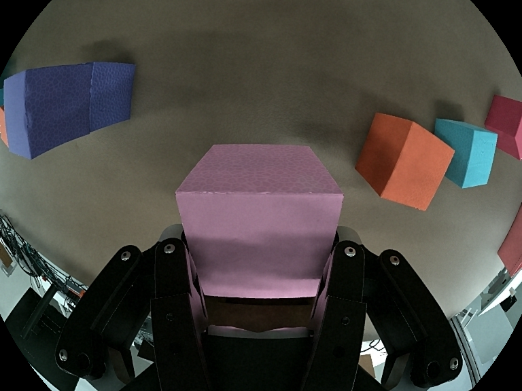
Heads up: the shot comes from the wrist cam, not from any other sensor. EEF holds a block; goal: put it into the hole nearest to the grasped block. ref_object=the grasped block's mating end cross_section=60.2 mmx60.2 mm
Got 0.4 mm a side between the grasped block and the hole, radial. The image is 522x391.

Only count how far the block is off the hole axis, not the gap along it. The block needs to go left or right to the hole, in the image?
Right

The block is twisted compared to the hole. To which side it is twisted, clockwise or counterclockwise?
Counterclockwise

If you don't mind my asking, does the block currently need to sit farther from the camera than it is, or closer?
farther

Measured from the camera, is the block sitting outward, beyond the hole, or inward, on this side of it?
Inward

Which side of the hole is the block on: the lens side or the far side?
the lens side
